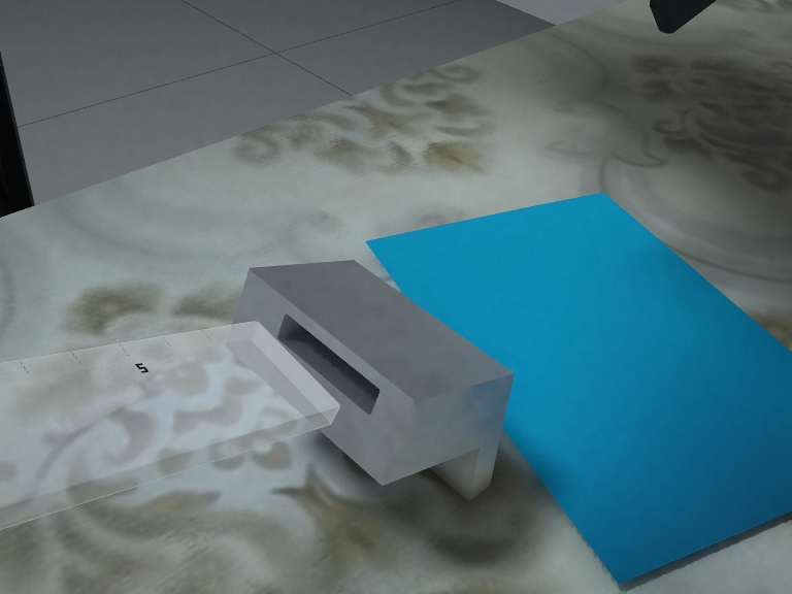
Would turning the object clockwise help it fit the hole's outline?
No.
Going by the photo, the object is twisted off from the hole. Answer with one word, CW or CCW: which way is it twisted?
CW
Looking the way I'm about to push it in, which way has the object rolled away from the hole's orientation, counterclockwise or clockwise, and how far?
Clockwise, 7°.
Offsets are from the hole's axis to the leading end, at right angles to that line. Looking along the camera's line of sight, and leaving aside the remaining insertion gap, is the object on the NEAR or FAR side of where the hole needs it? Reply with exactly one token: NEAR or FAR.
FAR
